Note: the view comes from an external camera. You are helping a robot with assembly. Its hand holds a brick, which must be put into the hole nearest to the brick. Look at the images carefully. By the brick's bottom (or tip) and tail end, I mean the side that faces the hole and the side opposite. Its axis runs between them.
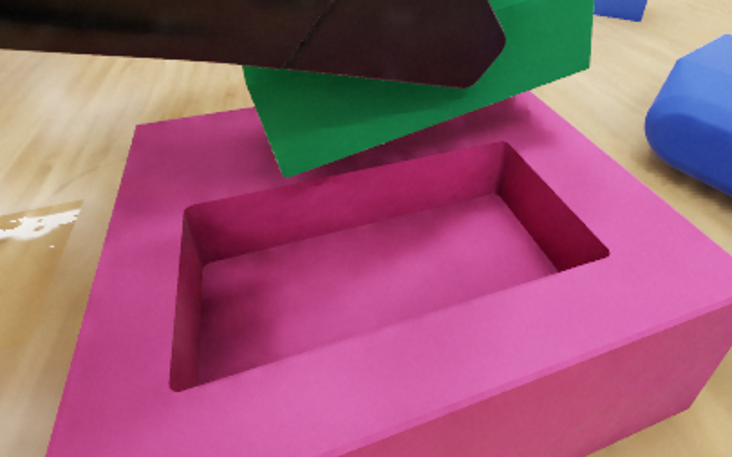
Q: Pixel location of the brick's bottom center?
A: (418, 85)

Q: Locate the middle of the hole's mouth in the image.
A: (387, 229)

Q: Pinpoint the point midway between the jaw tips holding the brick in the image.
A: (436, 34)

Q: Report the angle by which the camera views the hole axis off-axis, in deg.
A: 44 degrees

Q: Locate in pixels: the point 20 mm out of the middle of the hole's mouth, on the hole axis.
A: (386, 133)

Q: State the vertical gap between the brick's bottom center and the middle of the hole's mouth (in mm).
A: 12 mm

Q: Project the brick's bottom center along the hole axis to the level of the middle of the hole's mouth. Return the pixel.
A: (416, 130)

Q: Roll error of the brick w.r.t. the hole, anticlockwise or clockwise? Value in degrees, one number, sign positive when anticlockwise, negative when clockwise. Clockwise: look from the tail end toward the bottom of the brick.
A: 1

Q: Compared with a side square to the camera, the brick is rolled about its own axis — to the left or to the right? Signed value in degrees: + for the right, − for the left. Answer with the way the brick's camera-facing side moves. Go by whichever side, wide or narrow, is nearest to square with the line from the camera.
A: 18

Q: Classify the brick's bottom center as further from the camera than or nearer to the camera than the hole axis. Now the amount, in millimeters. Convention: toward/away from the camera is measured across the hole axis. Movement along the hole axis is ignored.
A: further, 31 mm

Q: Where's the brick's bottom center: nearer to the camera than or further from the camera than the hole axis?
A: further

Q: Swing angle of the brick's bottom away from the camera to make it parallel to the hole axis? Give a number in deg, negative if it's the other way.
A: -1

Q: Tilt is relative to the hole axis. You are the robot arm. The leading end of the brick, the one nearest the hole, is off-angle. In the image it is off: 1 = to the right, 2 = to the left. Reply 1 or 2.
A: 1

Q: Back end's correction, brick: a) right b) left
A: a

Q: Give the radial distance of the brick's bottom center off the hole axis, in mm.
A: 31 mm
